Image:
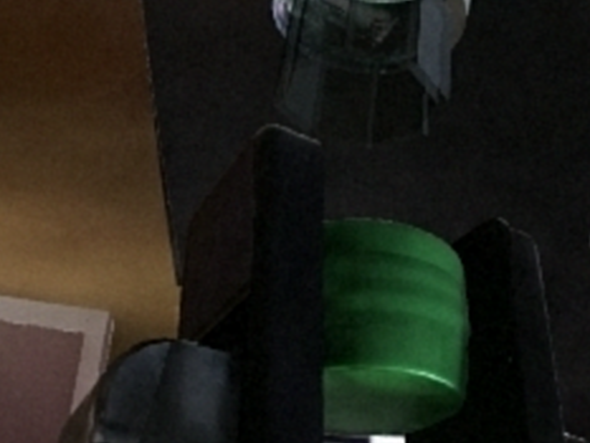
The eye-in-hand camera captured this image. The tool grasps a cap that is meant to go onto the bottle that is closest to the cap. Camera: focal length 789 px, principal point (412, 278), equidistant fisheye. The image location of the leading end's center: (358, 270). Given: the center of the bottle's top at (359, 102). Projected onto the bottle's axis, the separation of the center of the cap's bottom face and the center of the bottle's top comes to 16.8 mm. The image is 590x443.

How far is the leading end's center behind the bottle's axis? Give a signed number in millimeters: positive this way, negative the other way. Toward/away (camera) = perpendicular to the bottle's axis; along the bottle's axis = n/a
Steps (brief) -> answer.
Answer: Leading end at (358, 270), bottle at (359, 102)
Gap along the axis ≈ 16.8 mm
Pushed straight on, it lands at (369, 152)
Its miss has a component of 48.8 px away from the viewer
Scale that way ≈ 4.37 px/mm
Offset = 48.8 / 4.37 = 11.2 mm
So: +11.2
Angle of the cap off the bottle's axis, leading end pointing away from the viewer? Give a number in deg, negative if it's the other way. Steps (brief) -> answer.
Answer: If it were straight, the cap would be seen about 67° from end-on
It's seen about 62° from end-on
Its tail end leans 67 - 62 = 5° toward the viewer, so its leading end points away from the viewer
So: +5
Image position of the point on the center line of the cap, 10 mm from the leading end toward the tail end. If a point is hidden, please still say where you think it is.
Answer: (357, 346)
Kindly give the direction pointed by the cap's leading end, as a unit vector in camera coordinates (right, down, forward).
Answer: [-0.01, -0.89, 0.47]
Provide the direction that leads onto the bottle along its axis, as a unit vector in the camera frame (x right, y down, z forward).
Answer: [0.06, -0.92, 0.38]
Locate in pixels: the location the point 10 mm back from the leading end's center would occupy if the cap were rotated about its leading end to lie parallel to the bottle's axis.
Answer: (351, 348)
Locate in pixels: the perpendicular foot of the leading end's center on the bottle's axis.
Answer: (346, 228)
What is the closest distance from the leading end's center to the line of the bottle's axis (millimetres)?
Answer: 11.3
